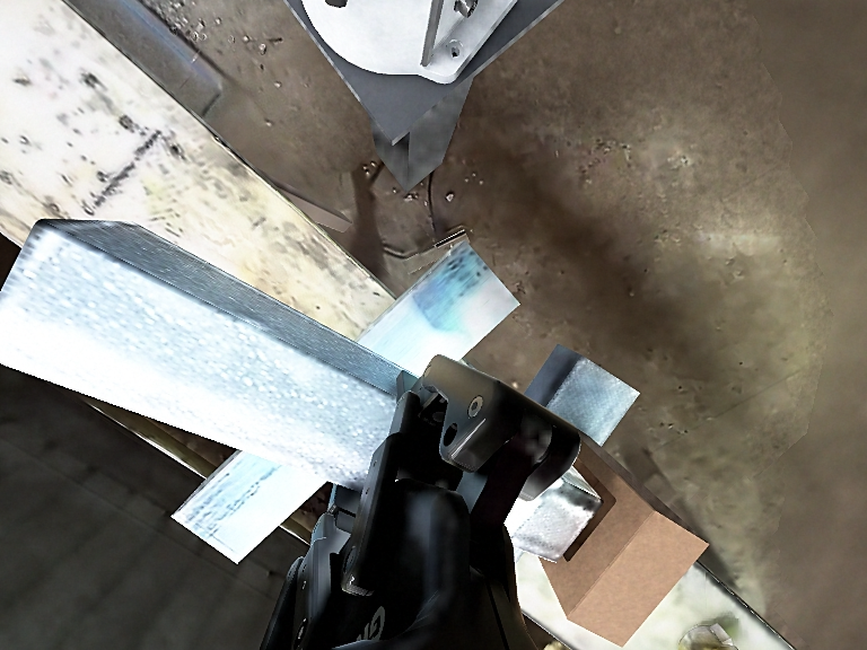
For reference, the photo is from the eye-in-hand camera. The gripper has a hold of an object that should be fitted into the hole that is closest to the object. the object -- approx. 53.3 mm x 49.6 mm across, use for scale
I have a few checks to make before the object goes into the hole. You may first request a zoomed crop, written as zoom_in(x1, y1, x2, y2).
zoom_in(280, 210, 720, 650)
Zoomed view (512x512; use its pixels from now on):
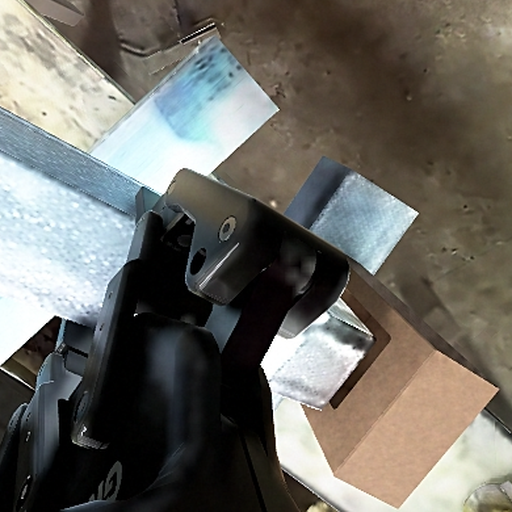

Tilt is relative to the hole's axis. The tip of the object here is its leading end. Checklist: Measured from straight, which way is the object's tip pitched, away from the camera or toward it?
The tip is pitched 9.4° away from the camera.

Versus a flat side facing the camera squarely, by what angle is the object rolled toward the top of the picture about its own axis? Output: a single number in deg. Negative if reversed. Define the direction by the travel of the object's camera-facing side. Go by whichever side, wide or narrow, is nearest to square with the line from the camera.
-26.6

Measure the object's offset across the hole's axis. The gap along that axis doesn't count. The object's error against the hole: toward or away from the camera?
Toward

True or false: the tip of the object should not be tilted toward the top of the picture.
True

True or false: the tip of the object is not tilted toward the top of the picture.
False

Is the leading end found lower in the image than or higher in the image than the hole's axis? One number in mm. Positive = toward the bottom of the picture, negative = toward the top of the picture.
4.3

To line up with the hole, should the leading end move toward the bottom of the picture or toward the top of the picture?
Up

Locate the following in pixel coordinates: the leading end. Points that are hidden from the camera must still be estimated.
[322, 340]

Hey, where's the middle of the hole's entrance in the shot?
[339, 342]

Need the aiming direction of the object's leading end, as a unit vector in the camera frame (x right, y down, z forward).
[0.80, 0.50, 0.35]

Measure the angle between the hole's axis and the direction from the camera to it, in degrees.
47.0

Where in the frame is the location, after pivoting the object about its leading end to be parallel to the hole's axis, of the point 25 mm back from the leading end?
[290, 322]

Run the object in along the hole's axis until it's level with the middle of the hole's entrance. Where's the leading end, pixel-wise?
[339, 350]

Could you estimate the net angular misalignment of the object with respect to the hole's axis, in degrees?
10.2
